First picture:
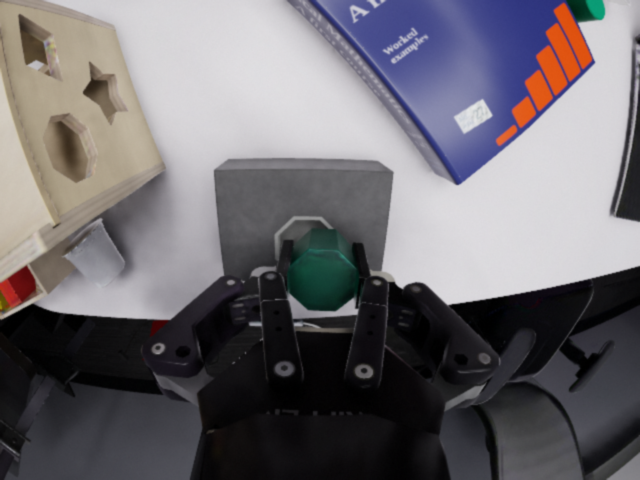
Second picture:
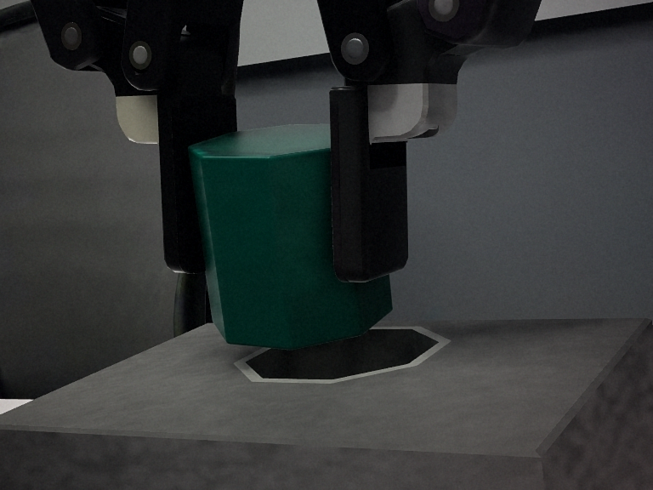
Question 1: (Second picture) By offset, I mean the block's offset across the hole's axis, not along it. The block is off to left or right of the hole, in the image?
Left
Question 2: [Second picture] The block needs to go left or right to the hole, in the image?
Right
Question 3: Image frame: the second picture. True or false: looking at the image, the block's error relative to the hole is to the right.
False
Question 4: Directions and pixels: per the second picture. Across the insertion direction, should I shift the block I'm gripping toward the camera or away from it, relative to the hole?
I should shift it toward the camera.
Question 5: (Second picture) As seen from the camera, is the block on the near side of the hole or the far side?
far
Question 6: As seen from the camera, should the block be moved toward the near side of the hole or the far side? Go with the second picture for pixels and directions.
near
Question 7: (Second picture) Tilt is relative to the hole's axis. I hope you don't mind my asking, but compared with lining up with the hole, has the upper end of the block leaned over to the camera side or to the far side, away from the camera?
Camera side
